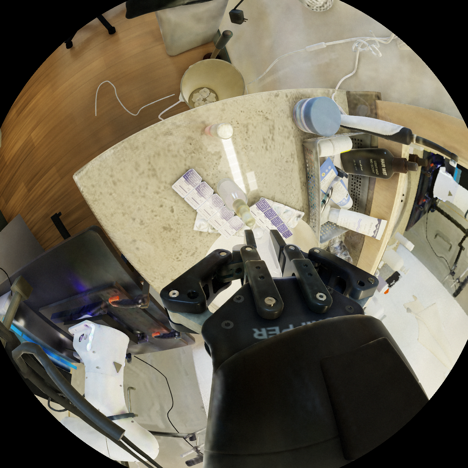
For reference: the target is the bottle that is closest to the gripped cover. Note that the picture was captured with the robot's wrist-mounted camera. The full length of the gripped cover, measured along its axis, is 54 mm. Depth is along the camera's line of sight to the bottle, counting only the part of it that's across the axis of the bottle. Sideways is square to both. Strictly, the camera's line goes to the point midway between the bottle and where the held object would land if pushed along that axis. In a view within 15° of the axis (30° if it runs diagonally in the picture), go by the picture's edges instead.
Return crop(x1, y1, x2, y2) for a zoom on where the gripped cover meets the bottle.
crop(200, 190, 300, 290)
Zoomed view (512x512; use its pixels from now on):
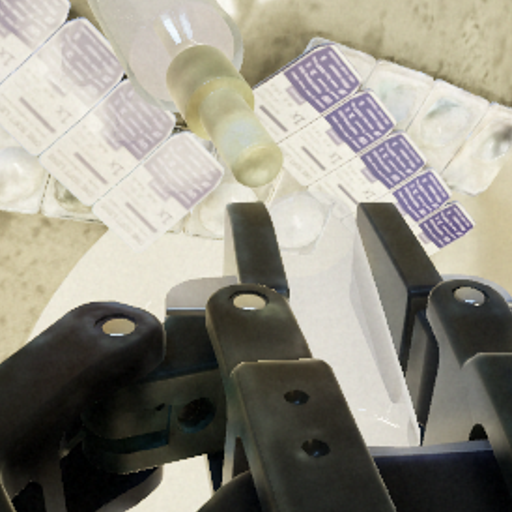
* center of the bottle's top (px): [259, 166]
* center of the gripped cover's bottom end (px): [302, 235]
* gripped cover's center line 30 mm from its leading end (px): [330, 343]
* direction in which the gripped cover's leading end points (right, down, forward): [-0.05, -0.60, 0.80]
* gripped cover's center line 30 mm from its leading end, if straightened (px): [366, 333]
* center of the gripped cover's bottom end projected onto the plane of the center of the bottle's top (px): [252, 159]
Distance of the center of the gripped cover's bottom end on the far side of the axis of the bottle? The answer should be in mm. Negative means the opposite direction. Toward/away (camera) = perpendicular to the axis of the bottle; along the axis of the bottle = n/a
-2.7
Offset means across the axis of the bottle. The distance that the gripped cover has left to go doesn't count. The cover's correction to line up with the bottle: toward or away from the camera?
Away
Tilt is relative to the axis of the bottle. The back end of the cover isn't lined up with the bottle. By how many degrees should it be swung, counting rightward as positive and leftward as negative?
+12°
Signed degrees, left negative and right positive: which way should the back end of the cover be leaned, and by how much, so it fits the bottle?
+12°
